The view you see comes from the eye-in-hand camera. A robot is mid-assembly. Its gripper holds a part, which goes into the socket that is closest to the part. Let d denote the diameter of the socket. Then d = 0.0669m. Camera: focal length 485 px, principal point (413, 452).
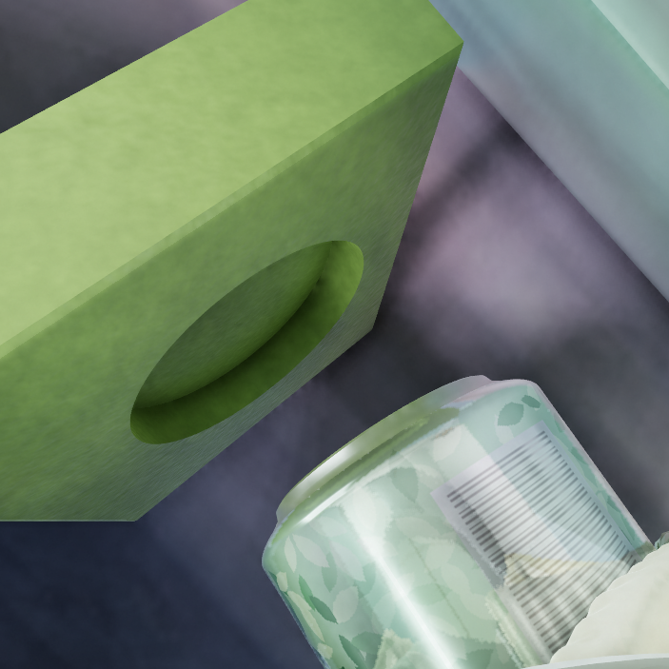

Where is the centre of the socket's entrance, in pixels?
(260, 350)
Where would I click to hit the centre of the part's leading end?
(383, 446)
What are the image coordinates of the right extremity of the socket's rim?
(364, 259)
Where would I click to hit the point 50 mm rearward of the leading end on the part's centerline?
(520, 654)
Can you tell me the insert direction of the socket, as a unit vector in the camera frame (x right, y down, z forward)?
[-0.67, -0.74, -0.04]
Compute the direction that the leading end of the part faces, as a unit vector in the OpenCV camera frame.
[-0.55, -0.83, 0.11]
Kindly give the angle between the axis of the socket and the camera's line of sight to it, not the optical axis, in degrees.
72 degrees
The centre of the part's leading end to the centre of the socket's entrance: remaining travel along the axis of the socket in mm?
37.2 mm
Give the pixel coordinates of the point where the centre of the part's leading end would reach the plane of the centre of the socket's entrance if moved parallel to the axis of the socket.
(263, 313)
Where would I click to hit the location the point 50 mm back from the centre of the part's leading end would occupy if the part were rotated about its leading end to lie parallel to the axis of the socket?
(540, 619)
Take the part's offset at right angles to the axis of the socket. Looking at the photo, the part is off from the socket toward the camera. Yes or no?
Yes
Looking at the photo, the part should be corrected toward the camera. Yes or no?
No
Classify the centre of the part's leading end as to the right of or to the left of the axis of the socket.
Right
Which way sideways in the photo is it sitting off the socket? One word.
right
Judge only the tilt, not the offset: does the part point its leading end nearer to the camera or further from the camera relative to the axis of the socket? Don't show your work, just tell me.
Further
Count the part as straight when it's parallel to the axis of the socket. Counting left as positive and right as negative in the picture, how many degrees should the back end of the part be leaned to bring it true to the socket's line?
-9°
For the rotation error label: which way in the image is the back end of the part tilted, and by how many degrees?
Left, 9°
